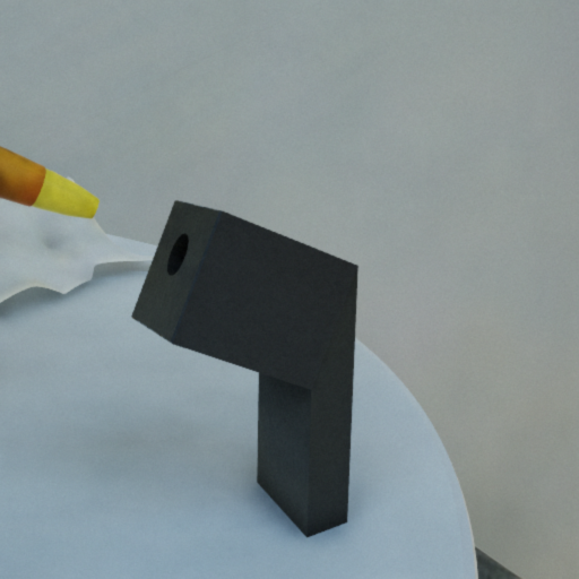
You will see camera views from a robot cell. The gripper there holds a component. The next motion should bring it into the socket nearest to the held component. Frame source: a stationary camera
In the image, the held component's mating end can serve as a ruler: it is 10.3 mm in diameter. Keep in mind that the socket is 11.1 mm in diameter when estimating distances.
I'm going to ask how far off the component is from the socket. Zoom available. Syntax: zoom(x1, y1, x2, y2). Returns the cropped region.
zoom(0, 50, 330, 380)
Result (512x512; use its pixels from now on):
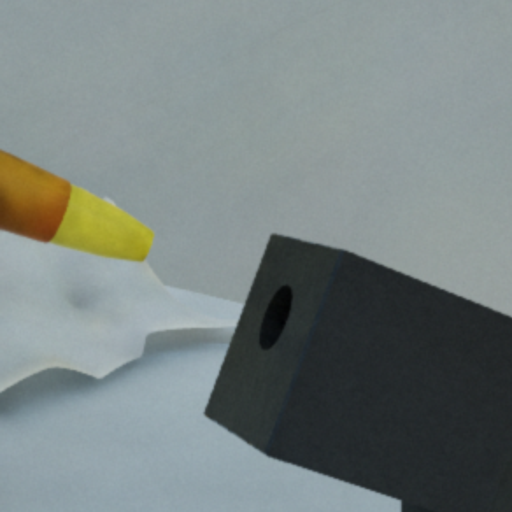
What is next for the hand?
Shift the component 3 mm toward the bottom of the picture. Then guide it straight in.
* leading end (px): (149, 247)
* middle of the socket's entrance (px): (275, 317)
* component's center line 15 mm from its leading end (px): (56, 212)
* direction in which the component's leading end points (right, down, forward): [0.84, 0.32, 0.43]
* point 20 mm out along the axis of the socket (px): (160, 274)
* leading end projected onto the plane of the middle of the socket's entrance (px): (283, 298)
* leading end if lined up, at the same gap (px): (141, 267)
